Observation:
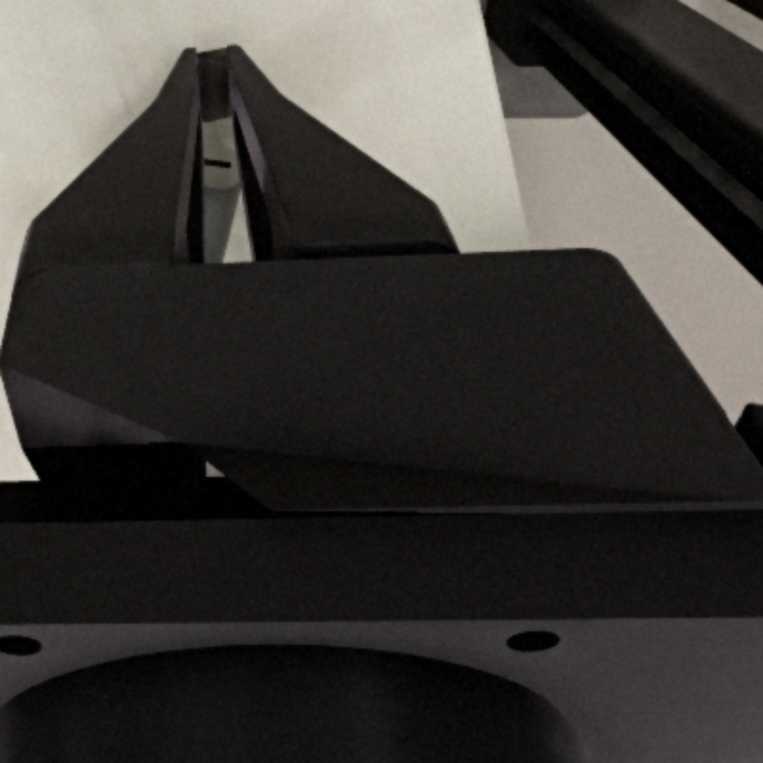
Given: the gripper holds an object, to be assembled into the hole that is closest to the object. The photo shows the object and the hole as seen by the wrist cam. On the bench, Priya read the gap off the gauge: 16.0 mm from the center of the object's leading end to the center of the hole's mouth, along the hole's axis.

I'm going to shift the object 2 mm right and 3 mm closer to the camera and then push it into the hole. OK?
Not yet. That move goes the wrong way. Swing the object's rear end 14° right and 5° farther from the camera, pivoting on its leading end. Turn it 9° clockwise, as seen from its rear end. Shift the object 2 mm right and 3 mm farther from the camera. Then slide it straight in.
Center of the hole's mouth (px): (213, 163)
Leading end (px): (216, 118)
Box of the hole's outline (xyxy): [194, 157, 231, 168]
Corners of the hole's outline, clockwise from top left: (194, 157), (230, 162), (231, 168), (195, 163)
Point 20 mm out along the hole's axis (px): (227, 101)
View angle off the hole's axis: 49°
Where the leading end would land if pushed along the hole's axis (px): (205, 168)
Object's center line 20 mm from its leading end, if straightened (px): (231, 51)
